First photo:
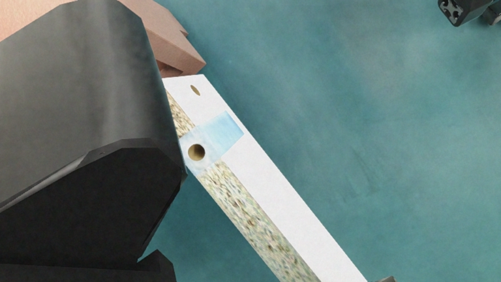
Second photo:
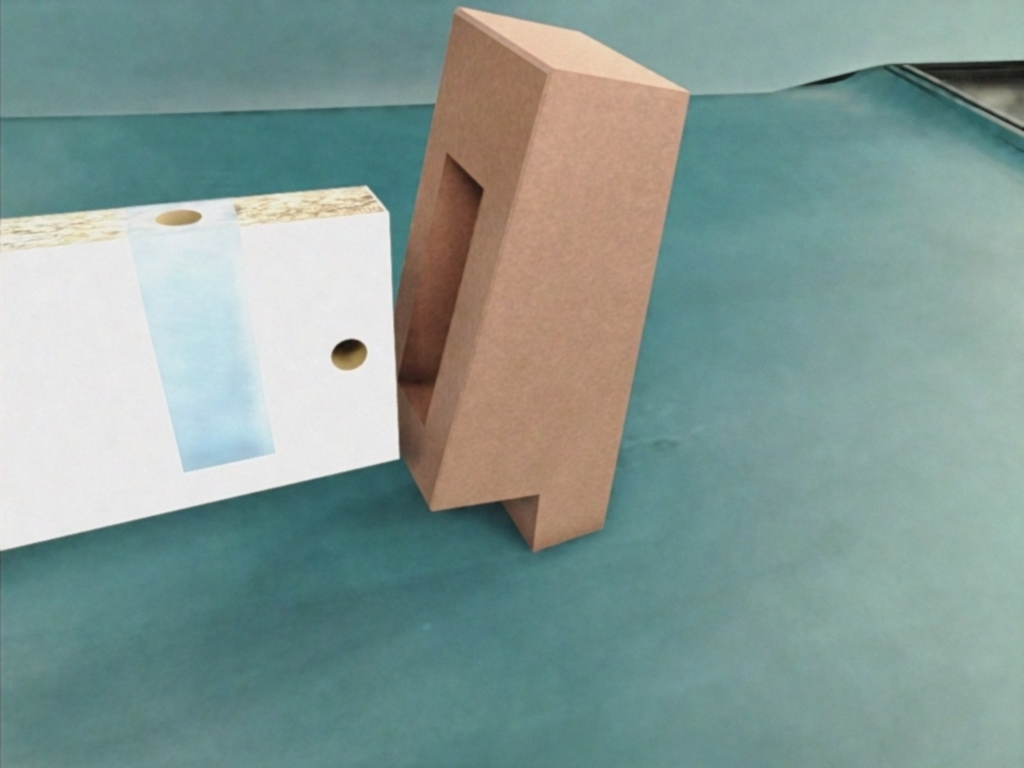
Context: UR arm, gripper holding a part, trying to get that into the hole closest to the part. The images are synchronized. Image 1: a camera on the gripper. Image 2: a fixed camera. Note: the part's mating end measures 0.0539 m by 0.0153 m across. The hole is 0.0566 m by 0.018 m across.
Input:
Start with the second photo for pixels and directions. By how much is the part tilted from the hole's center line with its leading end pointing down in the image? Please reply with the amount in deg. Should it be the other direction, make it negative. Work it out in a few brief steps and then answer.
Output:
Leading end at [383, 329]
50 mm back along its center line: [109, 374]
If it were straight, that would be at [102, 337]
The difference has a component of 39.3 px down in the image
At about 5.81 px/mm, that's 39.3 / 5.81 = 6.8 mm
Its back end leans asin(6.8 / 50) = 8° that way, so its leading end points up in the image
Final answer: -8
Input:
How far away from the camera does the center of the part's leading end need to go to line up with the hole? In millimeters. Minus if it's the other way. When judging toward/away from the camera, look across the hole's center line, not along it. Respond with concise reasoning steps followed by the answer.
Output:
The second photo: leading end at [383, 329], hole at [435, 297]
The first photo: leading end at [173, 85], hole at [146, 72]
Let g be the gap along the axis, d the offset away from the second photo's camera, and s the offset downward in the second photo
s ≈ 6.5 mm
In the second photo it looks 10.3 mm out along the axis: 0.91 g + 0.42 d - 0.01 s = 10.3
In the first photo it looks 6.8 mm across the axis (right is positive): -0.64 d + 0.77 s = 6.8
Solving: g = 12.7 mm, d = -2.8 mm
Final answer: +2.8
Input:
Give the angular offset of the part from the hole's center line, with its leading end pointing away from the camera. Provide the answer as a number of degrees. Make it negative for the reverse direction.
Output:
-8
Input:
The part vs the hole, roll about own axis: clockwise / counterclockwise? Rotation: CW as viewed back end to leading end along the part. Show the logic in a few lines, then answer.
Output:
Across its leading end, its midline runs from [377, 198] to [389, 438]
Matched to the hole, that would run from [382, 204] to [385, 430]
So it's rolled about 7° counterclockwise
Final answer: counterclockwise
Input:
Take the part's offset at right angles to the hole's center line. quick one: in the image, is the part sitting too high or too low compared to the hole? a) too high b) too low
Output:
b
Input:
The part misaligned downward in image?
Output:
Yes
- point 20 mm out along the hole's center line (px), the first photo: [169, 103]
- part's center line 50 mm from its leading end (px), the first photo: [235, 163]
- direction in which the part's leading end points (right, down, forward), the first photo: [-0.62, -0.78, -0.06]
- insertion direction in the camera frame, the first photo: [-0.62, -0.77, 0.13]
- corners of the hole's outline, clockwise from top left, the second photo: [446, 151], [484, 188], [424, 427], [397, 380]
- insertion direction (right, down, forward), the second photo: [0.86, -0.06, 0.51]
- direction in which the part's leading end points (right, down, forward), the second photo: [0.91, -0.19, 0.37]
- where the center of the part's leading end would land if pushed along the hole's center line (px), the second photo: [441, 327]
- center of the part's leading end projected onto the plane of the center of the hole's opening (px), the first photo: [158, 66]
